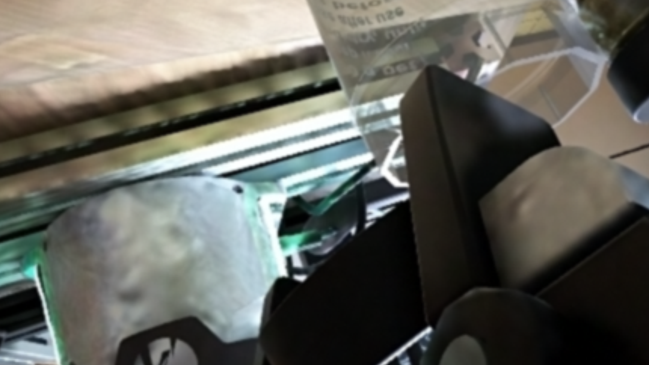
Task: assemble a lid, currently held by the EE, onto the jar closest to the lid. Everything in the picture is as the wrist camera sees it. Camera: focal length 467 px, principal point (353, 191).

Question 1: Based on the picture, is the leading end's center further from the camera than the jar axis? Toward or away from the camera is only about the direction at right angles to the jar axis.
No

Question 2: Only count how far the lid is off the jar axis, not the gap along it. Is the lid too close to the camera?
Yes.

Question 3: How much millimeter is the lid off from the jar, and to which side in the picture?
25.3 mm to the left

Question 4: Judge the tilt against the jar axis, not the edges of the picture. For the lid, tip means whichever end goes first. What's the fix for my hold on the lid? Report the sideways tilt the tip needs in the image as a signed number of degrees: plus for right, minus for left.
14°

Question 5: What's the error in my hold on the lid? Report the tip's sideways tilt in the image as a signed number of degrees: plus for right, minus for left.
-14°

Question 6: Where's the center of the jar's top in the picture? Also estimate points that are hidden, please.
(489, 129)

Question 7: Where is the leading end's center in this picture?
(389, 254)

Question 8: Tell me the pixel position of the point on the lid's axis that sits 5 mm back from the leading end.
(407, 278)

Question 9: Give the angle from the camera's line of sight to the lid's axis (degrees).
80°

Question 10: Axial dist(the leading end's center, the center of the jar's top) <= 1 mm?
No

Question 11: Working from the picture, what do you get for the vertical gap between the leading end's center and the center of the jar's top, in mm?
16.1 mm

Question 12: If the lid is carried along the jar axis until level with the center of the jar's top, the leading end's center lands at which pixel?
(356, 172)
